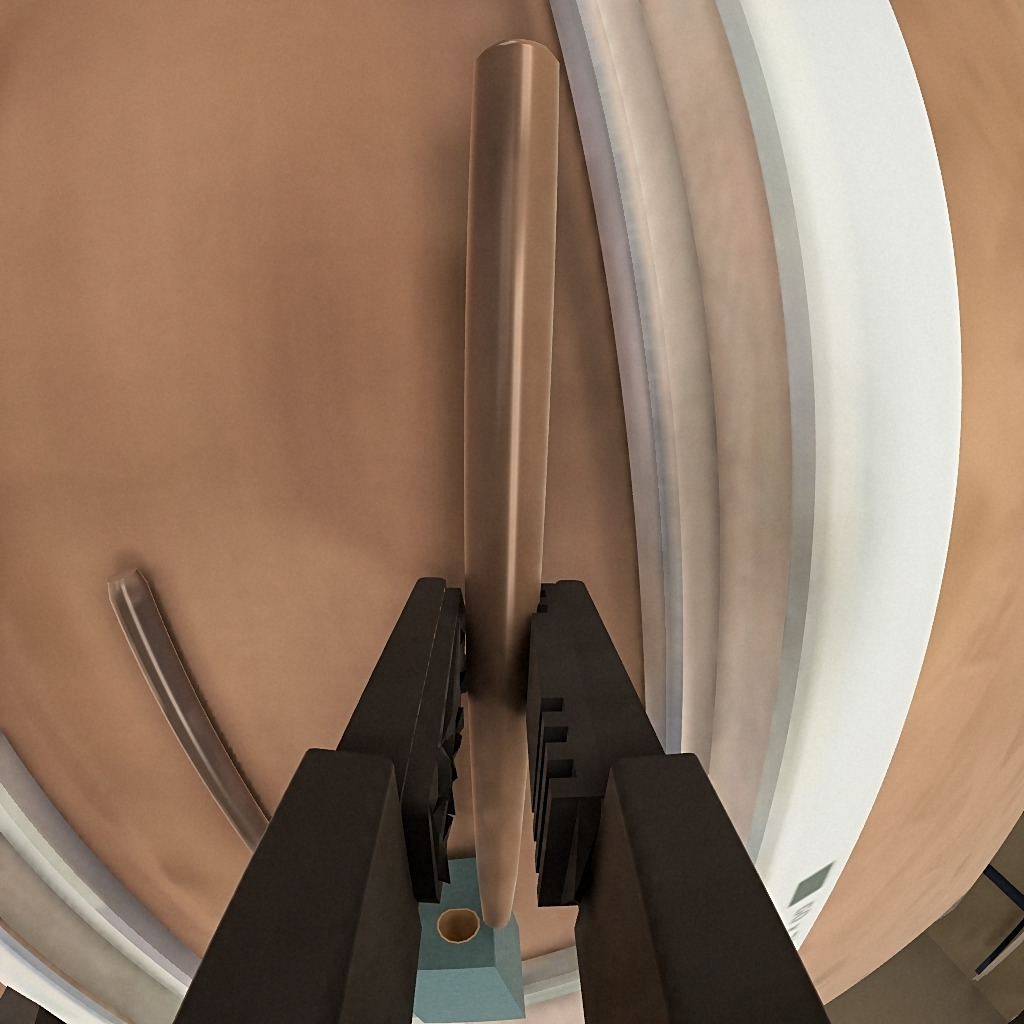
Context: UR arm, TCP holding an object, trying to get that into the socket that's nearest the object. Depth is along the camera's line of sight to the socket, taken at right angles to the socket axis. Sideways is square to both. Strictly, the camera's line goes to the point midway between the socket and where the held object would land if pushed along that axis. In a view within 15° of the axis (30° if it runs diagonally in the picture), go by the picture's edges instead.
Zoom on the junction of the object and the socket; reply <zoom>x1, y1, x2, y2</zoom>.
<zoom>410, 834, 600, 1024</zoom>
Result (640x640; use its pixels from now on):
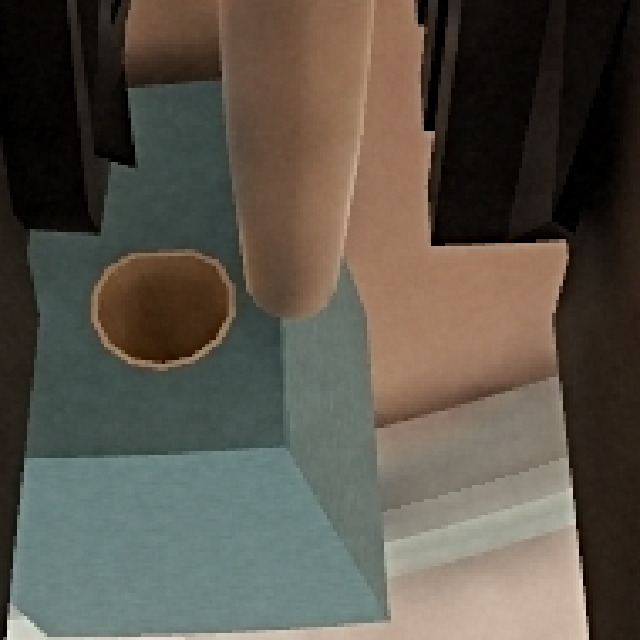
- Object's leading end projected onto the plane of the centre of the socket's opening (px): (299, 309)
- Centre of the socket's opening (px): (161, 306)
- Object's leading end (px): (291, 290)
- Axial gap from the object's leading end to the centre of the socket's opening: 3.0 mm
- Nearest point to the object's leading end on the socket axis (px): (150, 286)
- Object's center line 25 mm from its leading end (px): (293, 86)

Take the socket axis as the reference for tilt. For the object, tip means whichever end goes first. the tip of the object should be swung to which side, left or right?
right

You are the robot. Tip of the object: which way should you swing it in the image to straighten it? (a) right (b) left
a
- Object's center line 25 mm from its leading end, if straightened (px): (204, 92)
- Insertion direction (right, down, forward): [0.16, 0.93, 0.32]

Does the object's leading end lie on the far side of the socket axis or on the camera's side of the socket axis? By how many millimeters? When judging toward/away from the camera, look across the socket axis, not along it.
Camera's side, 4.4 mm
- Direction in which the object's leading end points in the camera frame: [-0.03, 0.95, 0.32]
